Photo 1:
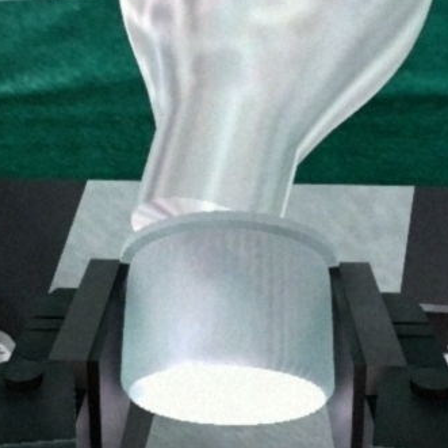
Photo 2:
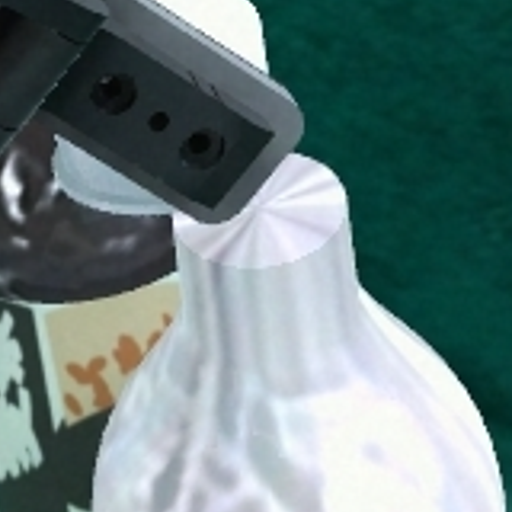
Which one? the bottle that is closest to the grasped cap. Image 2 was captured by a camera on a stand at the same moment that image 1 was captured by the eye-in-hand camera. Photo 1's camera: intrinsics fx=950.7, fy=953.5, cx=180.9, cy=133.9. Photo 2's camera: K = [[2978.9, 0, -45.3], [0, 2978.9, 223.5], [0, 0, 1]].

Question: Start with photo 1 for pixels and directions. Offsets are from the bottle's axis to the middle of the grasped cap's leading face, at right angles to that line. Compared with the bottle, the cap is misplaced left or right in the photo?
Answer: Right
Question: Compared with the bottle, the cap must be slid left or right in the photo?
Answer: Left
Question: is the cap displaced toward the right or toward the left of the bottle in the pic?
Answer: toward the right
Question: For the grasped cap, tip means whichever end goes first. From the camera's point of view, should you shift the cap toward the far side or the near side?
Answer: The far side
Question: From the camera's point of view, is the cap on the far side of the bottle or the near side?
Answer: The near side
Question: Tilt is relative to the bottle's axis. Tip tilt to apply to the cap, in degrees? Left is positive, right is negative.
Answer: -12°
